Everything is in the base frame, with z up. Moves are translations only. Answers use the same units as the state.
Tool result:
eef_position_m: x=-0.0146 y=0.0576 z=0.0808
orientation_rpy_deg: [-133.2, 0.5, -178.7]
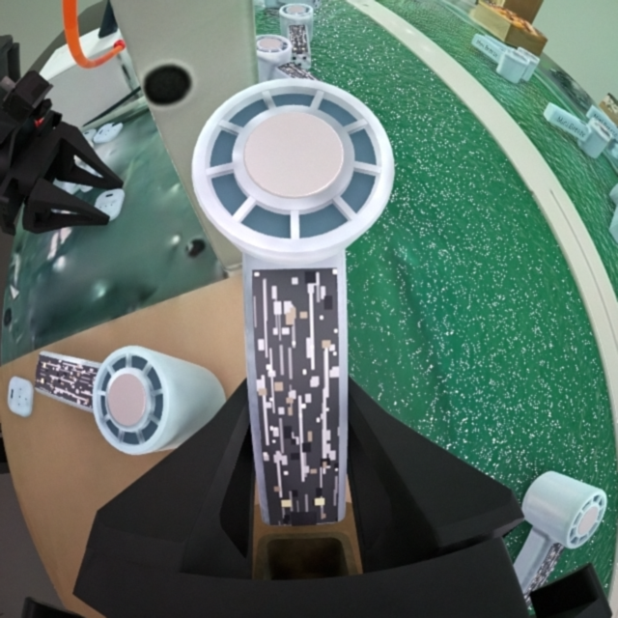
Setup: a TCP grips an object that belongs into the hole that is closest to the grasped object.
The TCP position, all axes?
x=-0.0146 y=0.0576 z=0.0808
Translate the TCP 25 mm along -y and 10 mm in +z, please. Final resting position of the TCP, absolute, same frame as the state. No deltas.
x=-0.0146 y=0.0326 z=0.0908
